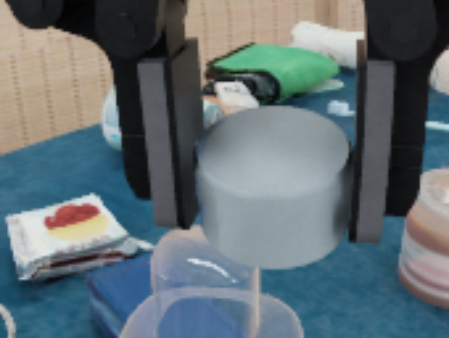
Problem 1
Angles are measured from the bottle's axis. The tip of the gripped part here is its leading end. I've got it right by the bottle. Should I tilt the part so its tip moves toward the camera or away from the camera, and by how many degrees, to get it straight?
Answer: Tip toward the camera, 11°

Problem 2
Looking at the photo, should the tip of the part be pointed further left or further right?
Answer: It should be pointed further left.

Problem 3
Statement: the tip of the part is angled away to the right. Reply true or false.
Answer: true

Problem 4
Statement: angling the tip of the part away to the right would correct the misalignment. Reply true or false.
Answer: false

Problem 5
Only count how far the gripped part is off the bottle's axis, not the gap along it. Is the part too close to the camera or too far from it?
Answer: Too close

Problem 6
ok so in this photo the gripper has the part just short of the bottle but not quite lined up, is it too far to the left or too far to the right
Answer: too far to the right

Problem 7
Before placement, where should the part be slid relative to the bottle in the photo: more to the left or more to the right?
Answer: It should be slid more to the left.

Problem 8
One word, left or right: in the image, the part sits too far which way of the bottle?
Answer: right
